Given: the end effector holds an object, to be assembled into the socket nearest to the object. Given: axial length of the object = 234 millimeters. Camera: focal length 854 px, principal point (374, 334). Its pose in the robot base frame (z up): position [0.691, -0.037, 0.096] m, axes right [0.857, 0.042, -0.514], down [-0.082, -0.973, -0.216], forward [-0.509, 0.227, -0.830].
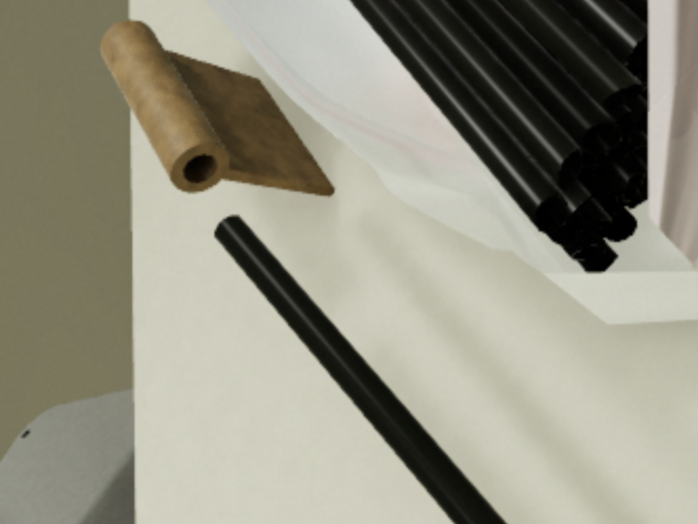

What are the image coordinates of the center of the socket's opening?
(200, 168)
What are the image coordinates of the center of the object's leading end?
(228, 228)
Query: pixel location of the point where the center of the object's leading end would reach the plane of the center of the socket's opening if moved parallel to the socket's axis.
(194, 169)
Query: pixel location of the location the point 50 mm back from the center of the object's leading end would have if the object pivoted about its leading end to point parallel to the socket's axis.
(312, 372)
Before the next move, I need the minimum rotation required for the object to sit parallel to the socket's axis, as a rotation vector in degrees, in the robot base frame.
[-4, -3, -7]
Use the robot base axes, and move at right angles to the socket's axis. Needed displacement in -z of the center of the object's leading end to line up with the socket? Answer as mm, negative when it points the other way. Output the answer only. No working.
+1.6
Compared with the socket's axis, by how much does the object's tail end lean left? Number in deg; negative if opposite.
-8
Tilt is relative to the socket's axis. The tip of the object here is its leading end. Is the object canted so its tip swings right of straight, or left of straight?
Left
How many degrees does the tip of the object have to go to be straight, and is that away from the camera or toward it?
2°, away from the camera
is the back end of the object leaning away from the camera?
yes
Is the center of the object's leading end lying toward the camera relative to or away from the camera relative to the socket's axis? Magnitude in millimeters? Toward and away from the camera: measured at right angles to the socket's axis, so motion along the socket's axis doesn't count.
Toward, 1.1 mm
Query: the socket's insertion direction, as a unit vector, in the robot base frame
[-0.59, 0.81, 0.00]
